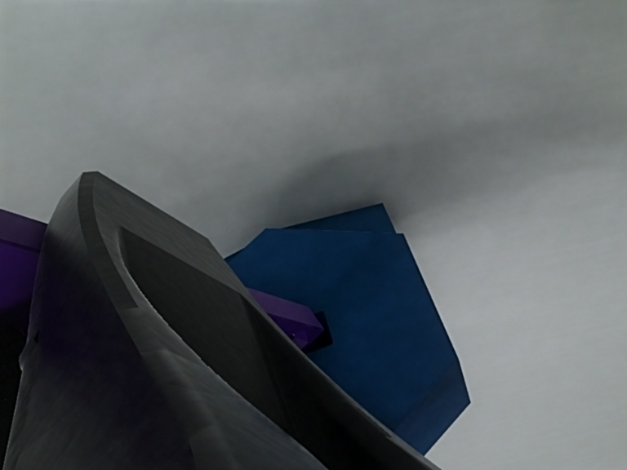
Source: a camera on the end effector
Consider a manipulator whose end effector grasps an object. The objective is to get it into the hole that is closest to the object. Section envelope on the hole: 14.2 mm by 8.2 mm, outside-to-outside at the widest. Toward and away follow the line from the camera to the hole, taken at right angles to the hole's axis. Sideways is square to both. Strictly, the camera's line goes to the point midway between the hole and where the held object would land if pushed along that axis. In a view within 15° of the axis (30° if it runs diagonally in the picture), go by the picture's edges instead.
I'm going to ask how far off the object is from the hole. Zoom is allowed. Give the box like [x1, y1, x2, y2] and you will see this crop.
[240, 270, 390, 420]
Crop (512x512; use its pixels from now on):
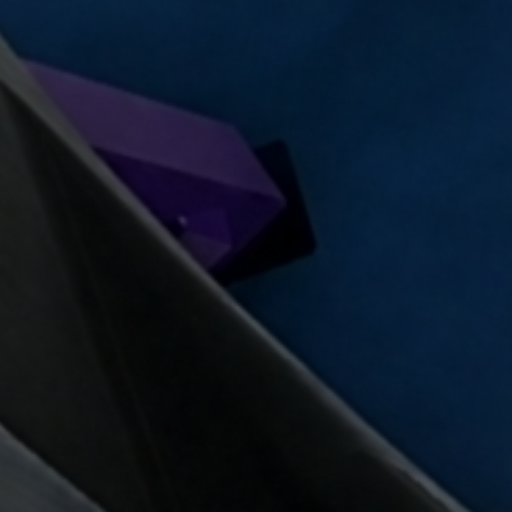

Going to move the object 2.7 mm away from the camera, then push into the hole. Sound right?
Not yet. Tilt the object's back end 23° right and 12° away from the camera, pivoting on its leading end. Twist it 14° clockwise, as seen from its back end. Then make that move, and guide it straight in.

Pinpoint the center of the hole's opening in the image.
(184, 237)

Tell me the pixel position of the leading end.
(186, 236)

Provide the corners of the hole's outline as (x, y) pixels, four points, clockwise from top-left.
(55, 222), (284, 137), (318, 251), (80, 340)

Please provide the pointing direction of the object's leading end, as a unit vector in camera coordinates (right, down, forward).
[0.50, 0.25, 0.83]

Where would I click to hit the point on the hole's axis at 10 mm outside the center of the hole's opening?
(126, 141)

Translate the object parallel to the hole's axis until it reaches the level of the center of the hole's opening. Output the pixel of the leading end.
(206, 269)

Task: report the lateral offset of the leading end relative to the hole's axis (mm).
2.7 mm
